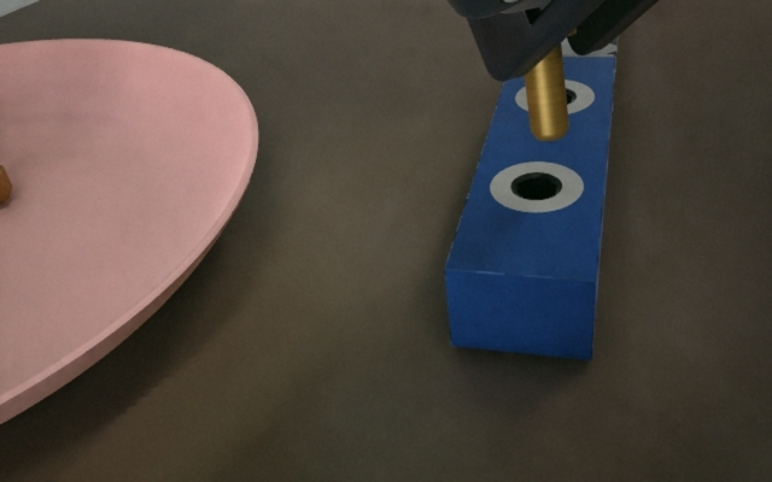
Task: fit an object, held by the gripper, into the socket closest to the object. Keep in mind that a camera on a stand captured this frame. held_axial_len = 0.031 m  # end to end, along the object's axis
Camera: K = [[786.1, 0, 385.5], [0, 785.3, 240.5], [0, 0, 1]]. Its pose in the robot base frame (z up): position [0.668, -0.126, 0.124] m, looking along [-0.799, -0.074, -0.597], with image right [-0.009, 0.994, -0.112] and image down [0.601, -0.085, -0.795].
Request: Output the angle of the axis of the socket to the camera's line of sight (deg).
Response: 57
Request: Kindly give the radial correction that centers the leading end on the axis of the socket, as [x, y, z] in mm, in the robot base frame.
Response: [-4.5, -2.4, 0.0]
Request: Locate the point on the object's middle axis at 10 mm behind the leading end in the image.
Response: (545, 91)
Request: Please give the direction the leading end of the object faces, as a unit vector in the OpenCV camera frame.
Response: [0.19, 0.89, 0.42]
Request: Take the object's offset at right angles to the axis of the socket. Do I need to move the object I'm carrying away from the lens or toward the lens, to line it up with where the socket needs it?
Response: I need to move it away from the lens.
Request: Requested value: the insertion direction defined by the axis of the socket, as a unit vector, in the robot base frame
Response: [0.00, 0.00, -1.00]
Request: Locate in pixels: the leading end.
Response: (550, 136)
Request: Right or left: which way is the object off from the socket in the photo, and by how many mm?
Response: Right, 3.1 mm
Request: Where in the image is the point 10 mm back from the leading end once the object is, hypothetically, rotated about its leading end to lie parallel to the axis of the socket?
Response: (551, 94)
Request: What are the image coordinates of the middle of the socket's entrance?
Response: (535, 186)
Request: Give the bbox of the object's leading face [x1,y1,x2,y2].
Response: [532, 130, 568, 143]
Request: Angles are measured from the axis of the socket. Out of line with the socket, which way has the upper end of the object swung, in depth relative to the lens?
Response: Away from the lens
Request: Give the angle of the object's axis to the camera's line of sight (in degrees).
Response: 71
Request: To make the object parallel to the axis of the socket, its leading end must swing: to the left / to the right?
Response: Left
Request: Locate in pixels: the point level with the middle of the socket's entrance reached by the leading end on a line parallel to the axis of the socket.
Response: (549, 196)
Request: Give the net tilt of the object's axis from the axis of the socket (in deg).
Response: 12
